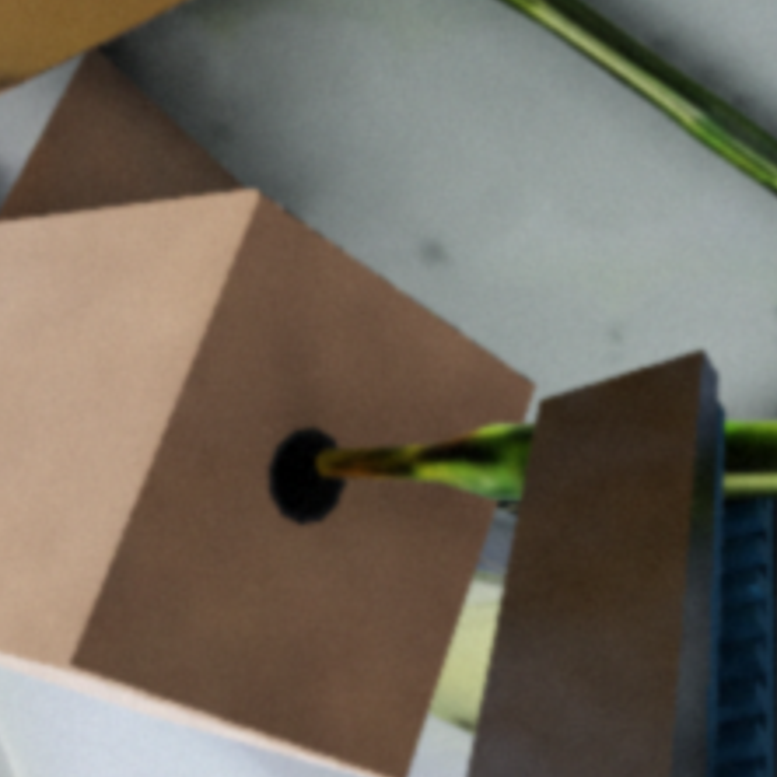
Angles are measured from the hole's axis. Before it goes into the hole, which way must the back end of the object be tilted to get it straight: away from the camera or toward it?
The back end must be tilted 6° toward the camera.
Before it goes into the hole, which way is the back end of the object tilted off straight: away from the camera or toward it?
The back end is tilted 6° away from the camera.
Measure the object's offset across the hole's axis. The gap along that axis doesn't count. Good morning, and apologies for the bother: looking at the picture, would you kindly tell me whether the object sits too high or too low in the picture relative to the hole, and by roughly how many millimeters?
Too high, by 2 mm
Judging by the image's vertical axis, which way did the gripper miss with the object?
Up
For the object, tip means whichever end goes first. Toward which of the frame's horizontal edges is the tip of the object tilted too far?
Toward the bottom edge
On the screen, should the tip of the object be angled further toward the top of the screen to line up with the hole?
Yes
